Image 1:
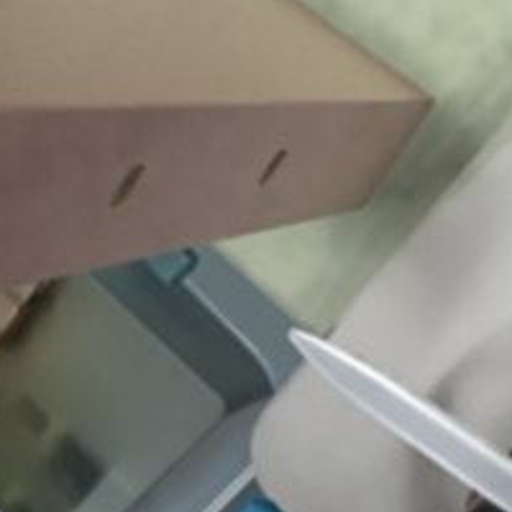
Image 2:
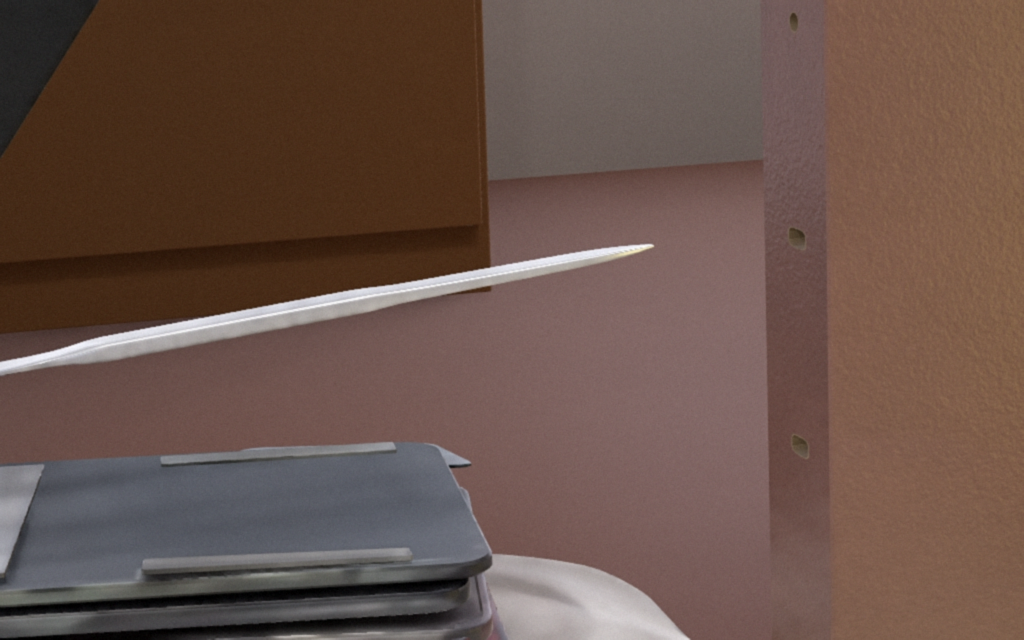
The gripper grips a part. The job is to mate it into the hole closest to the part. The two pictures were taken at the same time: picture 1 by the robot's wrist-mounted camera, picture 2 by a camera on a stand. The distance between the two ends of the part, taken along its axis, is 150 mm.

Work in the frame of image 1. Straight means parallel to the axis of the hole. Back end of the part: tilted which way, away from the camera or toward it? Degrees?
Away from the camera, 5°
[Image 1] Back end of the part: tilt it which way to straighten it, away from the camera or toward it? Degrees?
Toward the camera, 5°
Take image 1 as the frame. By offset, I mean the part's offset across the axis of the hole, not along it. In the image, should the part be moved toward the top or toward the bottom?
Top
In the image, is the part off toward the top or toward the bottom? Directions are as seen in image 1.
Bottom
